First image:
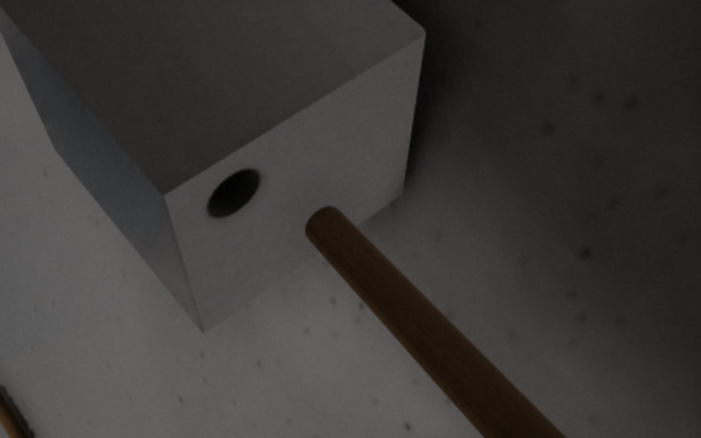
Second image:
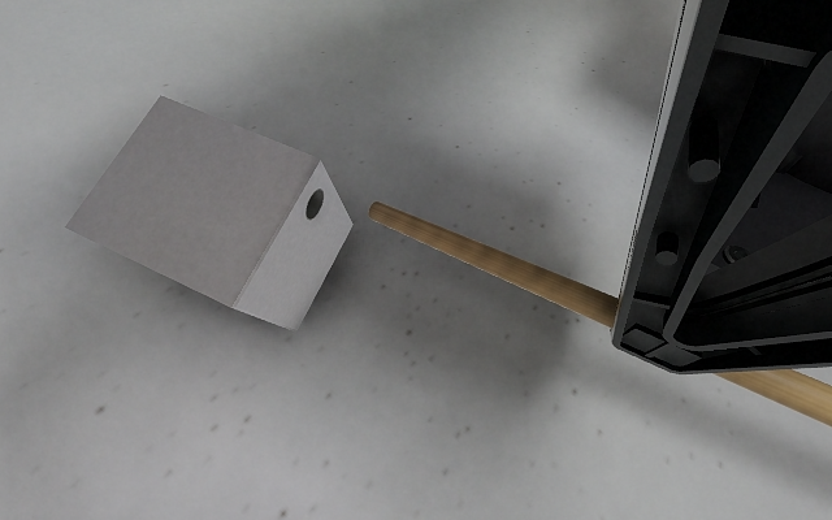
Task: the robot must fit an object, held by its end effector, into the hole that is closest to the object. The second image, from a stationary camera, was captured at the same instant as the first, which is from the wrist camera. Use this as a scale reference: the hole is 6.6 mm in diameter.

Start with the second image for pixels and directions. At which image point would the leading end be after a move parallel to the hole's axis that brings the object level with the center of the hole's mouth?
[329, 191]

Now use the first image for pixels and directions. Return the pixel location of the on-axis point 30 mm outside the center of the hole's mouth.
[423, 401]

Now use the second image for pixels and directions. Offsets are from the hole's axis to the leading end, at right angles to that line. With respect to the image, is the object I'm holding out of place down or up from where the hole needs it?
up

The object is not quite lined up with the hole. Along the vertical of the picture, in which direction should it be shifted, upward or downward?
Downward

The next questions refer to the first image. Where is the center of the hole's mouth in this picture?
[234, 193]

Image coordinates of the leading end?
[317, 217]

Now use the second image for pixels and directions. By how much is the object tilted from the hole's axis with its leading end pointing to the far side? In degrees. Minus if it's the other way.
0.5

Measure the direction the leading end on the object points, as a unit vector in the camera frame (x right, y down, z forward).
[-0.90, -0.40, 0.16]

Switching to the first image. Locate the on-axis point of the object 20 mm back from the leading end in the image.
[457, 366]

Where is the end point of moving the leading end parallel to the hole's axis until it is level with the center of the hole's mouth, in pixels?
[254, 151]

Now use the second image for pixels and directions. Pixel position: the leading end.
[371, 208]

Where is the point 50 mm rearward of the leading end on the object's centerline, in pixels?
[592, 303]

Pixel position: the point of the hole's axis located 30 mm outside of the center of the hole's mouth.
[444, 258]

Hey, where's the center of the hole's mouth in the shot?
[315, 204]

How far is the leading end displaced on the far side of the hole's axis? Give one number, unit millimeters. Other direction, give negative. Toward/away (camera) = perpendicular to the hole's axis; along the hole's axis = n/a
4.4
